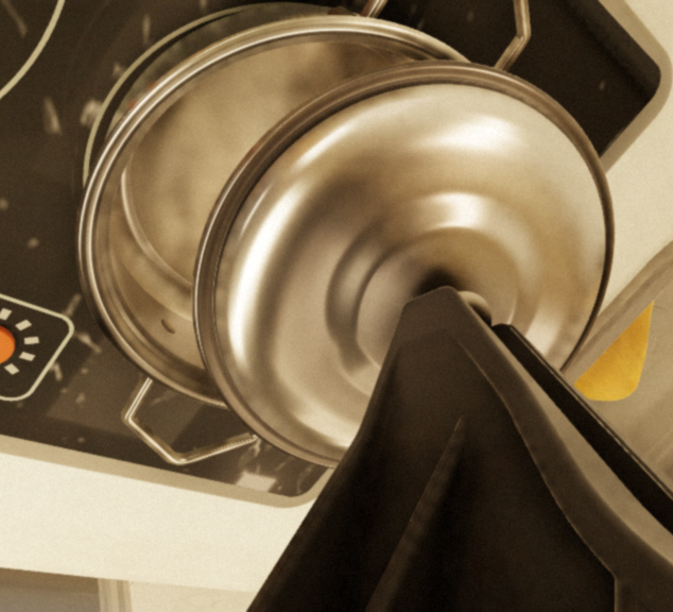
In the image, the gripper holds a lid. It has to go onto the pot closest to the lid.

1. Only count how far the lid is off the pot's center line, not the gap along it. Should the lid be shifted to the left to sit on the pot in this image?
Yes
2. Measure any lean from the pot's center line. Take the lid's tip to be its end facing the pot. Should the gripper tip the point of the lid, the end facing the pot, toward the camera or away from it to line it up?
Toward the camera
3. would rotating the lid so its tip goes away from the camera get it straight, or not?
no
